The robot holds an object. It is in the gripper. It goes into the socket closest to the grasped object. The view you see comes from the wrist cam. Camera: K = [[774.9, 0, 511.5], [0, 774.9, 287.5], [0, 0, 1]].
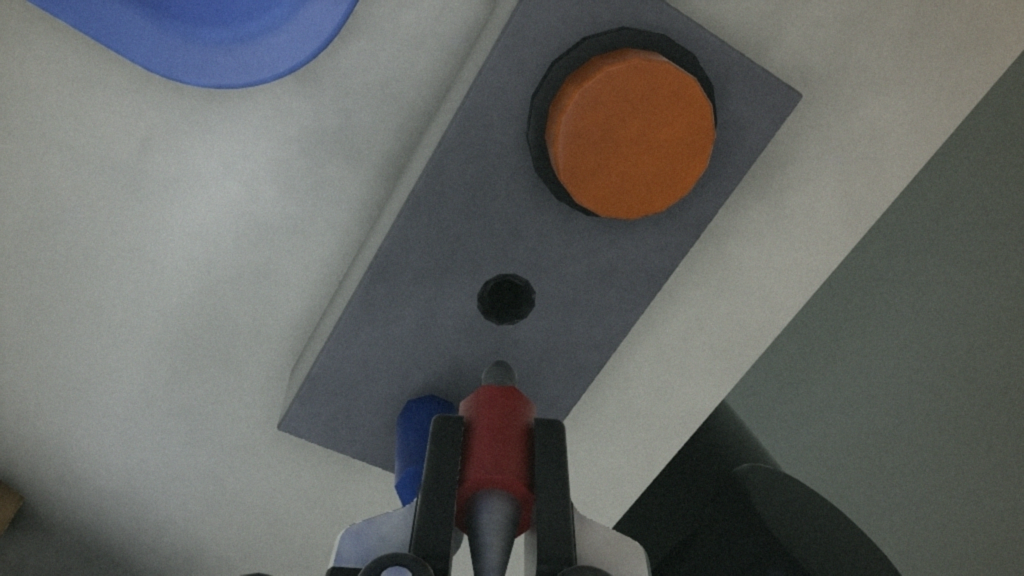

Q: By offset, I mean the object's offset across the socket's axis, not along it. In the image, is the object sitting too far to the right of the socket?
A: No

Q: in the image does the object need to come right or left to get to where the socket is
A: right

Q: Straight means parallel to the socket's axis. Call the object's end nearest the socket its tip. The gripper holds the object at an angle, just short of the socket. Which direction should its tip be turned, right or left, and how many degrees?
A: Left, 7 degrees

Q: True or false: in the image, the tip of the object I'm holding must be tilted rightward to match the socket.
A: False

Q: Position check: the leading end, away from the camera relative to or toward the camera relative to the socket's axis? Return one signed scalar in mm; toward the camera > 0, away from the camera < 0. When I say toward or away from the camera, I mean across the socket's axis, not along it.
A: -4.9

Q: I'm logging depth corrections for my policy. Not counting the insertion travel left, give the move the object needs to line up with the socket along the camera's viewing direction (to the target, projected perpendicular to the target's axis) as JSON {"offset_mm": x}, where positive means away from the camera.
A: {"offset_mm": -4.9}

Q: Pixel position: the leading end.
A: (500, 368)

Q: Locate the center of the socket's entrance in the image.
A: (506, 299)

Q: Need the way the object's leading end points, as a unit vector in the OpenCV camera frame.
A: [0.02, -0.47, 0.88]

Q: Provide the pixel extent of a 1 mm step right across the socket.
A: 3.9

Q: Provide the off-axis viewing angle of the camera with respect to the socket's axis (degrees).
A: 29°

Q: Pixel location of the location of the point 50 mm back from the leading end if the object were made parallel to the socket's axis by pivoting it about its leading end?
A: (528, 524)

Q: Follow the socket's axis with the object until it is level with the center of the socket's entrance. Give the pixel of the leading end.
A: (491, 319)
